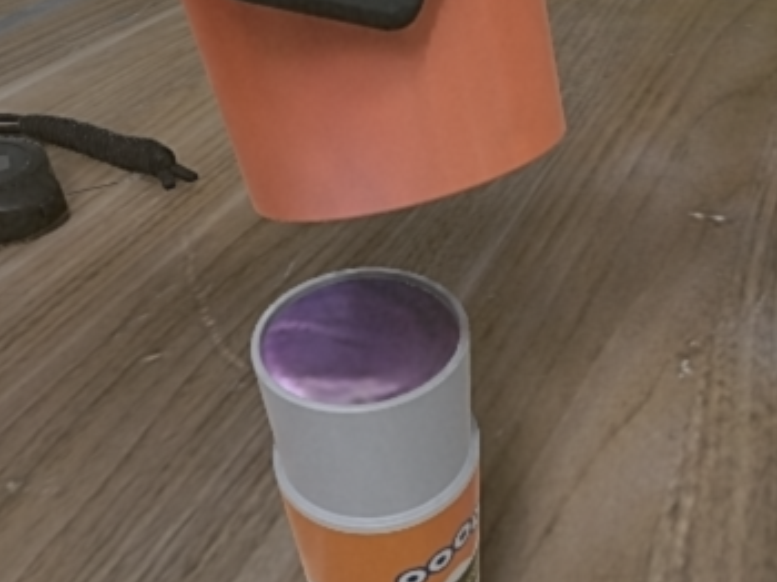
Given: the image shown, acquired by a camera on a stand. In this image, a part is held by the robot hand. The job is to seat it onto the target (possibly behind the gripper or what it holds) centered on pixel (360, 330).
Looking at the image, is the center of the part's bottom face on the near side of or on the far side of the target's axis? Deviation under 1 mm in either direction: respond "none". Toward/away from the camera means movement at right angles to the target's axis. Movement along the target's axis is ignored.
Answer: Near side
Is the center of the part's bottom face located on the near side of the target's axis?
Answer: Yes
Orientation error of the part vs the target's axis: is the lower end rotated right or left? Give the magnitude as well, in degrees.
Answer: 10° right
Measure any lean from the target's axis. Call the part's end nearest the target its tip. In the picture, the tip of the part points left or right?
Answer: right
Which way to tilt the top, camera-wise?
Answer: Toward the camera.
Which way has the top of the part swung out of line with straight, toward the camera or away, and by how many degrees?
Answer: Away from the camera, 15°
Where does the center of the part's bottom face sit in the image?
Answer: (407, 161)
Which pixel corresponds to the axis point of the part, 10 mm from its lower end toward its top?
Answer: (376, 38)
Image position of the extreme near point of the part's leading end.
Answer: (412, 207)
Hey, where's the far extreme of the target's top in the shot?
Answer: (356, 266)
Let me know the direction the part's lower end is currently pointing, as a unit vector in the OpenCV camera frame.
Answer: [0.23, 0.85, 0.47]
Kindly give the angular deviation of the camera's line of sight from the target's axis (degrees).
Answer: 50
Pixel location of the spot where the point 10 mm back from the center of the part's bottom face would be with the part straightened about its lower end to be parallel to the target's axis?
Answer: (399, 41)
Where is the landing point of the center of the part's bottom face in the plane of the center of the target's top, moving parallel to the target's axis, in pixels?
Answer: (422, 359)
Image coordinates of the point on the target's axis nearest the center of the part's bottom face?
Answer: (332, 137)
